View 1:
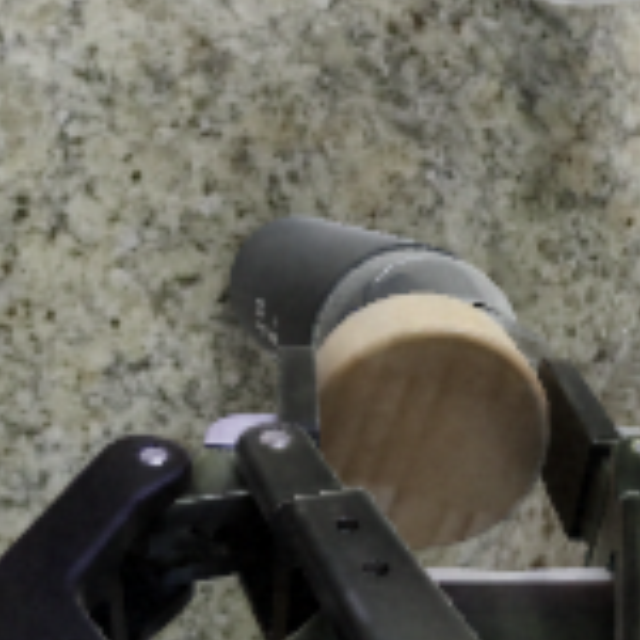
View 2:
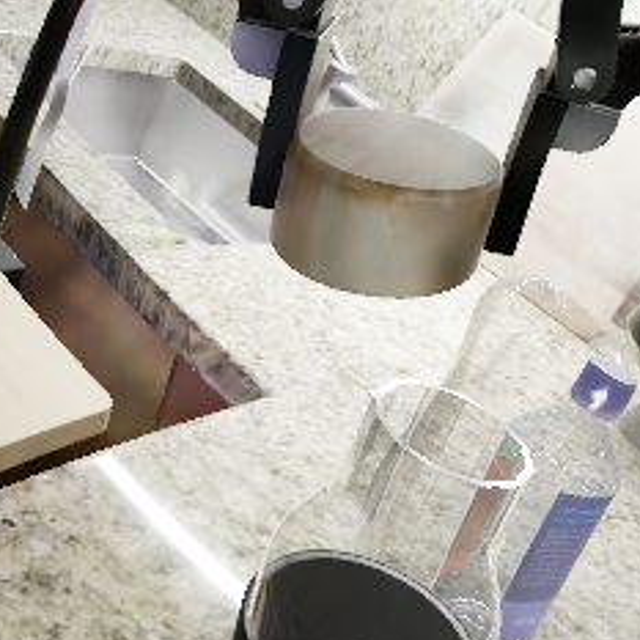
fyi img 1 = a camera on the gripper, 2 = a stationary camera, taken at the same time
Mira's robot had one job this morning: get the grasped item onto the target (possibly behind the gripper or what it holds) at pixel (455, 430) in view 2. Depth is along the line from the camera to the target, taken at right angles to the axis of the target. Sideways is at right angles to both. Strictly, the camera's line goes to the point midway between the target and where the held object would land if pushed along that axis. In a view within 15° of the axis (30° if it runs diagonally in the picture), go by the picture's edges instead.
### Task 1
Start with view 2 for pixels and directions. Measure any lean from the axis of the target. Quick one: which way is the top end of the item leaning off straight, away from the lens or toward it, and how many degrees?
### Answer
Toward the lens, 9.8°
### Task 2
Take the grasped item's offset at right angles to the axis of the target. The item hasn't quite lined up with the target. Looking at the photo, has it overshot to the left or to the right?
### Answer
It has overshot to the left.
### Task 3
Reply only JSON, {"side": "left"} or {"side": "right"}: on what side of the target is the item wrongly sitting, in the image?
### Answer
{"side": "left"}
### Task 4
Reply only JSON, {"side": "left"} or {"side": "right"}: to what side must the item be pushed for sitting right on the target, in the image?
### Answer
{"side": "right"}
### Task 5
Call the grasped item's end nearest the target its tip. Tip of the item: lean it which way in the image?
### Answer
Left
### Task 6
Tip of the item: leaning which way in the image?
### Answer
Right
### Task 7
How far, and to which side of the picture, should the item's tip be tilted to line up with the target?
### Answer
12.1° to the left
